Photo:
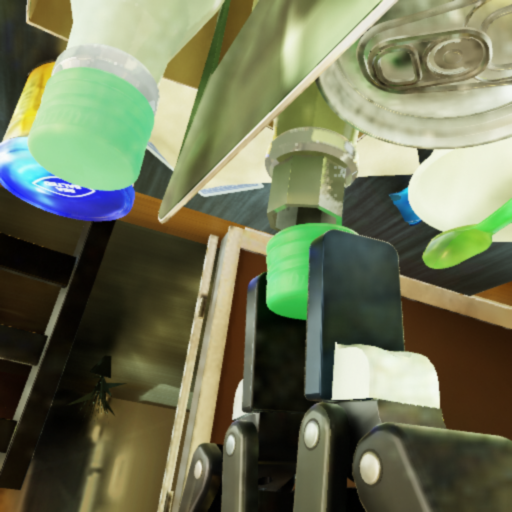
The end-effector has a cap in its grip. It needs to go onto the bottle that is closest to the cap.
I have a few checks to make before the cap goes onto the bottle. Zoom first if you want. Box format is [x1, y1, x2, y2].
[210, 110, 410, 310]
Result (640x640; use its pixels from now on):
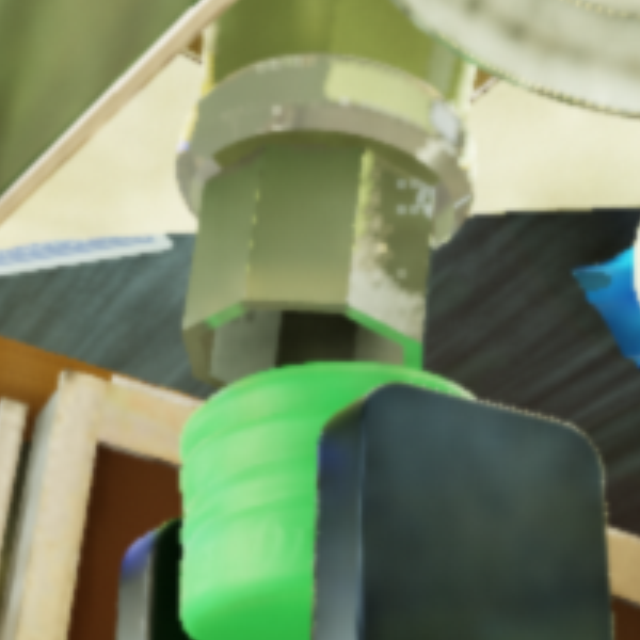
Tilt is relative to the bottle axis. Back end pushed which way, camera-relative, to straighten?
Toward the camera.
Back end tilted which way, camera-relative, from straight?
Away from the camera.
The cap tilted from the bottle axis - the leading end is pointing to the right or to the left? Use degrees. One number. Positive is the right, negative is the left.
-6
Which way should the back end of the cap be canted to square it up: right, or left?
It should be canted left.
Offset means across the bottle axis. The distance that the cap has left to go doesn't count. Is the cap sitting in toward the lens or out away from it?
out
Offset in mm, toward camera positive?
-2.4 mm
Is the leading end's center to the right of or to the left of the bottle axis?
Right
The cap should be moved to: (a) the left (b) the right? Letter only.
a
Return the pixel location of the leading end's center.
(338, 420)
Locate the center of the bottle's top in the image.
(303, 361)
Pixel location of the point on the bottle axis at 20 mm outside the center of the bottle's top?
(276, 589)
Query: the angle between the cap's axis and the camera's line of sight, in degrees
67°
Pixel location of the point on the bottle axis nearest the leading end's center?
(298, 403)
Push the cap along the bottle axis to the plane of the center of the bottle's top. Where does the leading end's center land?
(342, 379)
